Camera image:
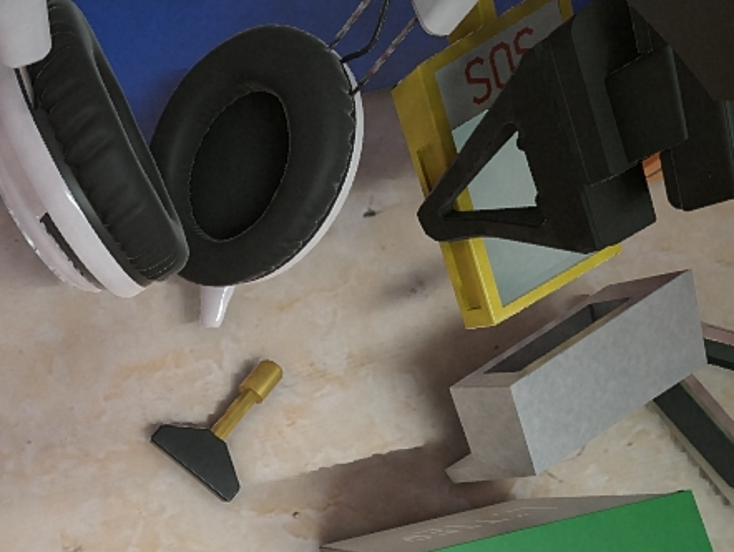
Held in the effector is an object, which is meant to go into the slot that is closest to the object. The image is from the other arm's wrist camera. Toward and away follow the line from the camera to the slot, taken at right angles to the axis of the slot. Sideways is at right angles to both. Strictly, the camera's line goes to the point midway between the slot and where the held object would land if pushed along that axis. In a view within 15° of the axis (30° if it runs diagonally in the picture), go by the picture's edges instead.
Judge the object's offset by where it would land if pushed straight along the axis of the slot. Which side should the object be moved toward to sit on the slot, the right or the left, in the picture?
right
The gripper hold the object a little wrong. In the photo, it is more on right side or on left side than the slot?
Left side
